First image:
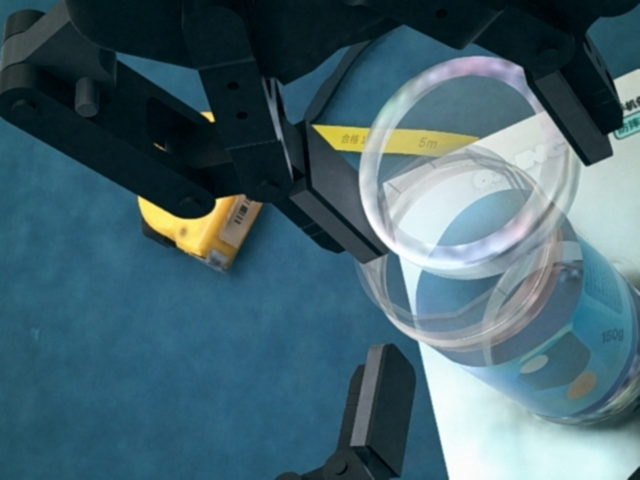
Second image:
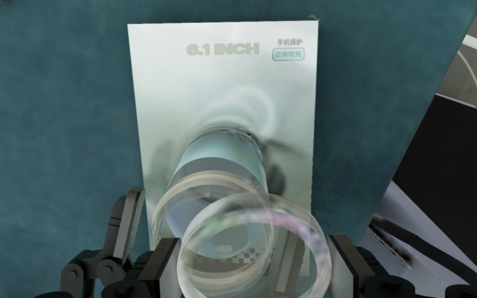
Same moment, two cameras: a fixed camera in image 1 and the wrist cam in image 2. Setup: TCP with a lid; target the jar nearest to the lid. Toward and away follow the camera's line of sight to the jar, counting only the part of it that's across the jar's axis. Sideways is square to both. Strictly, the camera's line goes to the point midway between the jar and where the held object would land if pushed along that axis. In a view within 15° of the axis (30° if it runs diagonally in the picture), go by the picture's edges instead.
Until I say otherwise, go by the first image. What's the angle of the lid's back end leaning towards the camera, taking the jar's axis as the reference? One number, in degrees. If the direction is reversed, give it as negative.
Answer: 5

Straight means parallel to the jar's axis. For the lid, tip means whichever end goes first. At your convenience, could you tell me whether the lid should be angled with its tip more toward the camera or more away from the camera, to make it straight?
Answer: Toward

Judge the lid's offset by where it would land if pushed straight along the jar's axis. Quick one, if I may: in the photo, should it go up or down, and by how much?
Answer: Down, 17.3 mm

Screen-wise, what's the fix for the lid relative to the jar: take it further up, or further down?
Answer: Take it further down on the screen.

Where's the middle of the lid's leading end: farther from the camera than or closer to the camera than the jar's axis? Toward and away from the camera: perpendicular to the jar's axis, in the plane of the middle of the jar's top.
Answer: Closer

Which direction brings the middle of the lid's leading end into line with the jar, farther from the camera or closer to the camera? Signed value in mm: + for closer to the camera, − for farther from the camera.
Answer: -5.4

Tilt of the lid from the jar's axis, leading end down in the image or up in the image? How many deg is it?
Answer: Up, 2 degrees
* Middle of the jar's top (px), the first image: [438, 230]
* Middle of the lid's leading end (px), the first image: [474, 173]
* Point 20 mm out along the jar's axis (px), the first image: [404, 203]
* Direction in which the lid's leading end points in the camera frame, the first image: [0.48, 0.26, 0.84]
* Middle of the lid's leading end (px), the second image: [253, 255]
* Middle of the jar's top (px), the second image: [210, 245]
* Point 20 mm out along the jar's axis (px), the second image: [206, 275]
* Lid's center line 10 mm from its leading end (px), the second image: [254, 273]
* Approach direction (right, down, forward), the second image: [0.01, -0.30, 0.95]
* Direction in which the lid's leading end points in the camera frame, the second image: [0.00, -0.39, 0.92]
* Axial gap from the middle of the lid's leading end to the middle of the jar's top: 13.4 mm
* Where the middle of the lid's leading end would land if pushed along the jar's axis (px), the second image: [252, 237]
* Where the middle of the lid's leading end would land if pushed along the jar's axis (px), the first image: [495, 193]
